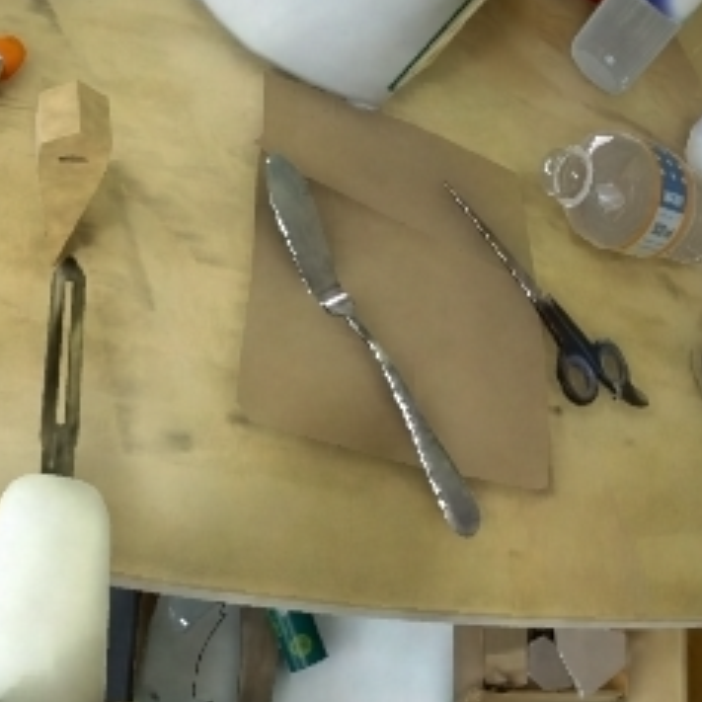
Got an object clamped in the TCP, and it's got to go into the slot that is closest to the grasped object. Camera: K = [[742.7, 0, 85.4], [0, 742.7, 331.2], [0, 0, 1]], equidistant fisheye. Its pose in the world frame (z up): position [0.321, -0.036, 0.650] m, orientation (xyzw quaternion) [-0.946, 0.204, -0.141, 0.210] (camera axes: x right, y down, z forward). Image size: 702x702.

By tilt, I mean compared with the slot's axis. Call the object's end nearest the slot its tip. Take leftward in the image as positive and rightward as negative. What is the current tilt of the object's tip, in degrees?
-6°
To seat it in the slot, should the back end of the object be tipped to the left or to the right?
right
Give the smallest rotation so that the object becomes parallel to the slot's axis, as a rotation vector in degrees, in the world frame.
[3, -1, 7]
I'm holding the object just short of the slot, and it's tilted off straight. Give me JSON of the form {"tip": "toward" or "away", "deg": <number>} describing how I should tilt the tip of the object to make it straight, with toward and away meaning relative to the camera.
{"tip": "toward", "deg": 5}
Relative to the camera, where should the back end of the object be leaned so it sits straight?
Away from the camera
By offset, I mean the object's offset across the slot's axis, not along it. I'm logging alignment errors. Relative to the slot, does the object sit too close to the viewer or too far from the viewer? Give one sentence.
It sits too close to the viewer.
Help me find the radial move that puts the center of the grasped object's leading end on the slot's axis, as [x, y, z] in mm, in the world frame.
[2.8, -1.3, -4.4]
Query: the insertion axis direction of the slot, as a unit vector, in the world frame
[0.41, 0.91, 0.00]
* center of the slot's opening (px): (74, 158)
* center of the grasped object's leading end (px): (71, 255)
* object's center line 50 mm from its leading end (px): (57, 410)
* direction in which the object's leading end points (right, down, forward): [0.06, -0.85, 0.52]
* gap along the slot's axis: 41.4 mm
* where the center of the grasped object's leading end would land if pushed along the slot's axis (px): (66, 149)
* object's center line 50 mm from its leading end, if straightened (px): (77, 416)
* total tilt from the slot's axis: 7°
